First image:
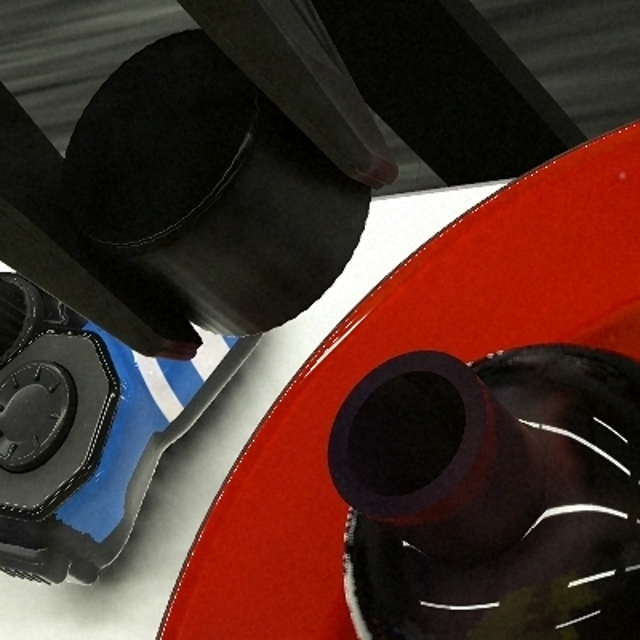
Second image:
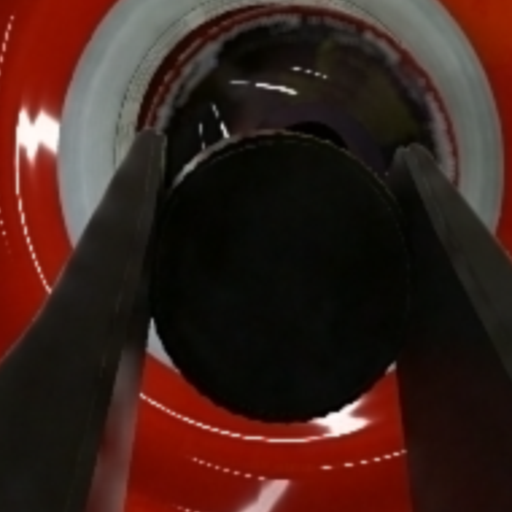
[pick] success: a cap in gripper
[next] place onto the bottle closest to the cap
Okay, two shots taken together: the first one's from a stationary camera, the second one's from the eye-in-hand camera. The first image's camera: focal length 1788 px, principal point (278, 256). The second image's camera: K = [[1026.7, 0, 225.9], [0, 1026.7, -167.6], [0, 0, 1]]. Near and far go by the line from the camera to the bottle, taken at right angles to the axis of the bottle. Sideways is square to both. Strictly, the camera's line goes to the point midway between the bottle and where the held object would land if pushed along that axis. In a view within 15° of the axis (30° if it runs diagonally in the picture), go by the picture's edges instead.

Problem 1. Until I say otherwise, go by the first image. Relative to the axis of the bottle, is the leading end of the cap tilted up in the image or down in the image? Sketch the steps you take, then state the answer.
Leading end at (269, 225)
20 mm back along its center line: (156, 140)
If it were straight, that would be at (160, 130)
The difference has a component of 10.3 px down in the image
At about 9.86 px/mm, that's 10.3 / 9.86 = 1.0 mm
Its rear end leans asin(1.0 / 20) = 3° that way, so its leading end points up in the image
Final answer: up
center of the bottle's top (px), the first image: (404, 432)
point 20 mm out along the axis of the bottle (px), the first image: (316, 361)
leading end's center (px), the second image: (269, 250)
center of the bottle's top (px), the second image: (311, 178)
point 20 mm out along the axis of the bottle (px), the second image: (322, 189)
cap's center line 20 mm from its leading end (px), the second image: (284, 271)
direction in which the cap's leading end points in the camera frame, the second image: [-0.03, 0.29, 0.96]
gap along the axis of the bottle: 35.7 mm
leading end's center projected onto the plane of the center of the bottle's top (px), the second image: (263, 217)
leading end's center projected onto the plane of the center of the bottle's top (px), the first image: (429, 365)
